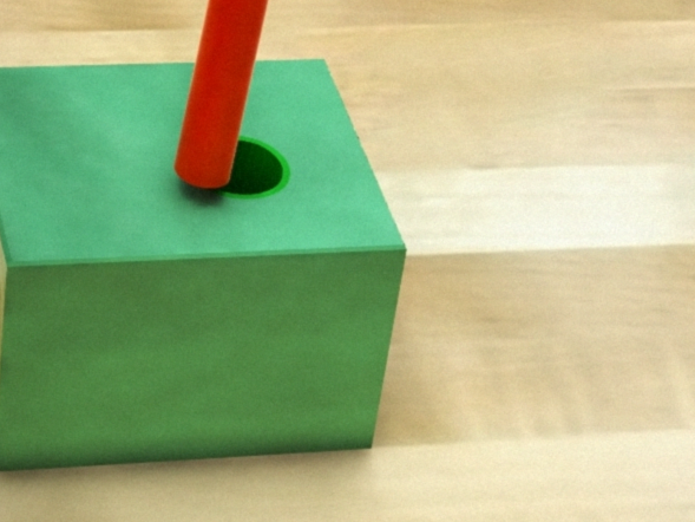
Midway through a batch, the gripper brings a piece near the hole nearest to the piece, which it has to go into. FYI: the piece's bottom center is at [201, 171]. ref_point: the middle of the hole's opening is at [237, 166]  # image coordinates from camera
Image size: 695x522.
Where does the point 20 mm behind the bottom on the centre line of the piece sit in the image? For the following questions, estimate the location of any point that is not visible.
[224, 64]
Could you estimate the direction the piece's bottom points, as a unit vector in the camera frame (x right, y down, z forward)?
[-0.19, 0.83, 0.52]
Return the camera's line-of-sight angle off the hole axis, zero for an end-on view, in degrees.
56
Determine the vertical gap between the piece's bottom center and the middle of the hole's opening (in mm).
3.4
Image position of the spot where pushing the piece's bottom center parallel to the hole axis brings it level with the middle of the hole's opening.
[199, 189]
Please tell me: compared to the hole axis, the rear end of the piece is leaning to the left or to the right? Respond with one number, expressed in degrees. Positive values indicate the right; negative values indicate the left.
4
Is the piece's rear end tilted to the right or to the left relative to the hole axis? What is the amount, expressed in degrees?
4° right
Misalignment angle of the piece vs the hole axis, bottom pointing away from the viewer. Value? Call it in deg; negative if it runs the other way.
-4
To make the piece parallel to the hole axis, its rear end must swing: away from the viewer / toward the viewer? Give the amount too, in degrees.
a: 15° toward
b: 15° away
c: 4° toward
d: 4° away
c
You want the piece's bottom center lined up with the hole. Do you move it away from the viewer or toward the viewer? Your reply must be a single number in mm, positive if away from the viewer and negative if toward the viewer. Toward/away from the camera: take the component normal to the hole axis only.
7.7
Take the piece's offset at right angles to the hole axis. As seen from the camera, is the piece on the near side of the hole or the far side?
near
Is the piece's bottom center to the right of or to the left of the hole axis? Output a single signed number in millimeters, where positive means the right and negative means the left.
-5.7
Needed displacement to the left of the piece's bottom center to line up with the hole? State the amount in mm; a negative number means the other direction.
-5.7
